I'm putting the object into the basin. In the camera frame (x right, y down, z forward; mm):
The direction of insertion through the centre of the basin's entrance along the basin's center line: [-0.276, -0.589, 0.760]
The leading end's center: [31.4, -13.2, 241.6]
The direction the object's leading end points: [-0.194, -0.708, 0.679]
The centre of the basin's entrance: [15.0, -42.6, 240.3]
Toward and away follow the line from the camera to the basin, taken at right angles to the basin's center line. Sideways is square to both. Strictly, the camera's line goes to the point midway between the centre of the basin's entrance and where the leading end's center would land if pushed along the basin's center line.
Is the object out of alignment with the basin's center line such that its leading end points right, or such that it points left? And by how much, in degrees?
Right, 8°
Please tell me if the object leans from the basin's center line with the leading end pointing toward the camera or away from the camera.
Toward
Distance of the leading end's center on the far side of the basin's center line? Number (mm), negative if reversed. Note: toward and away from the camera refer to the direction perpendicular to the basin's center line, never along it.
26
